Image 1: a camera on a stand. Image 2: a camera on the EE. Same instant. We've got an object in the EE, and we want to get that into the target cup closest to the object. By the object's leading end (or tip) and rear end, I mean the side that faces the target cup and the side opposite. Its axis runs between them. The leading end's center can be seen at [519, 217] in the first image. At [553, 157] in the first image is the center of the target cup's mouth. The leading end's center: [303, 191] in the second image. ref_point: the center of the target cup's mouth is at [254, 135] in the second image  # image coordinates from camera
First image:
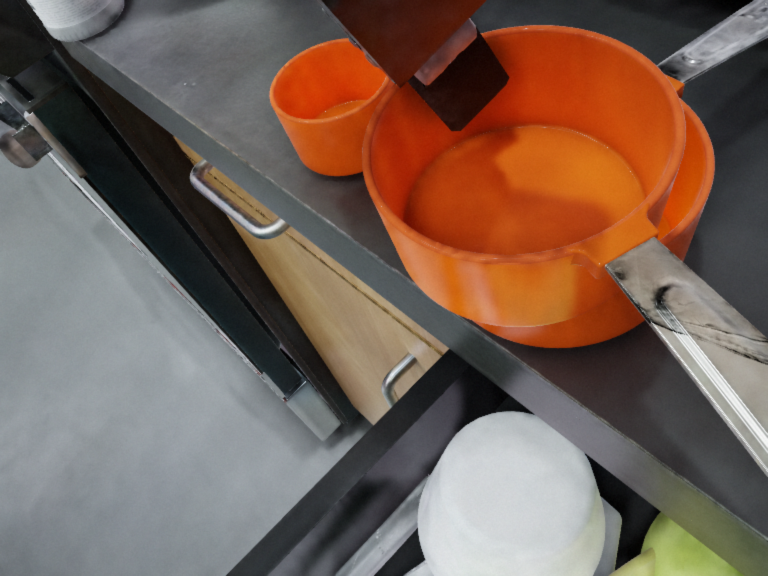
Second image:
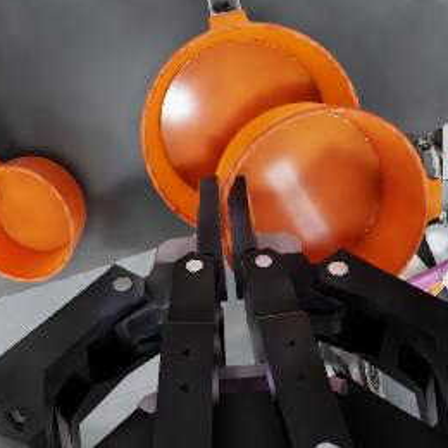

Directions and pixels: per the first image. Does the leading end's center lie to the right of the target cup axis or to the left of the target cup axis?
Left

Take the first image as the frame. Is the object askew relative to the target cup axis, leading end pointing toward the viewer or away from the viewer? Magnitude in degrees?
Away, 3°

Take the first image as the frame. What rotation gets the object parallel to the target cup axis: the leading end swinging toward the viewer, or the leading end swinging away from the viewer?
Toward
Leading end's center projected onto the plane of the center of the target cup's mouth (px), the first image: [520, 227]
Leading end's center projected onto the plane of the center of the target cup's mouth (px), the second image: [300, 188]
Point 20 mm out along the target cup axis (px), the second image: [261, 143]
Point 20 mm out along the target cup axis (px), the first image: [553, 106]

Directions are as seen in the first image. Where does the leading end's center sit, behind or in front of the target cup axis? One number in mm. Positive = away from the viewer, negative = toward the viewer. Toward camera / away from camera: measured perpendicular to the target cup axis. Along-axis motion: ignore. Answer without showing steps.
-26.6

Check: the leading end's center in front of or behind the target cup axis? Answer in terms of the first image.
In front
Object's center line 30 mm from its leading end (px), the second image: [327, 213]
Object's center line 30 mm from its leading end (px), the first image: [514, 142]
